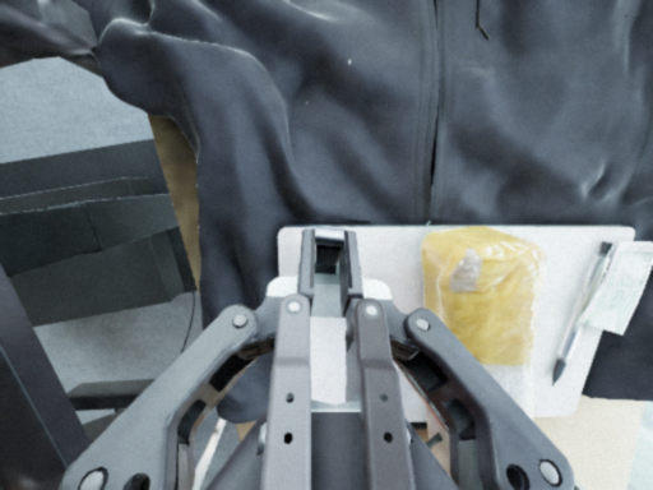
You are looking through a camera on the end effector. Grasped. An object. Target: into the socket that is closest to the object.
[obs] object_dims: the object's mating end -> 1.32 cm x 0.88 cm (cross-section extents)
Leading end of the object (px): (327, 258)
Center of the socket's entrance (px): (325, 268)
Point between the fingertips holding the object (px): (327, 242)
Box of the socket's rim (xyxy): [313, 262, 337, 274]
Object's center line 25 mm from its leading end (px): (330, 232)
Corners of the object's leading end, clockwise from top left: (316, 251), (338, 253), (338, 265), (315, 264)
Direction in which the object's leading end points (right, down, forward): [-0.05, 0.55, 0.83]
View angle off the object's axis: 31 deg
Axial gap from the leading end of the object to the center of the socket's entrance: 10.9 mm
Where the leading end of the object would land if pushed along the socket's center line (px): (325, 273)
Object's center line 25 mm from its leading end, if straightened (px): (331, 220)

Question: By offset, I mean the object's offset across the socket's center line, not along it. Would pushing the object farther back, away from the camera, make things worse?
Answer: No

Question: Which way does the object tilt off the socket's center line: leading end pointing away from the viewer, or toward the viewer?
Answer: Away

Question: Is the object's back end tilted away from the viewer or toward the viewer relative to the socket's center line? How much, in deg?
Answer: Toward, 22 deg

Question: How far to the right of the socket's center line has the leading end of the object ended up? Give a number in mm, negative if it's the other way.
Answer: 0.5
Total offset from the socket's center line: 4.7 mm
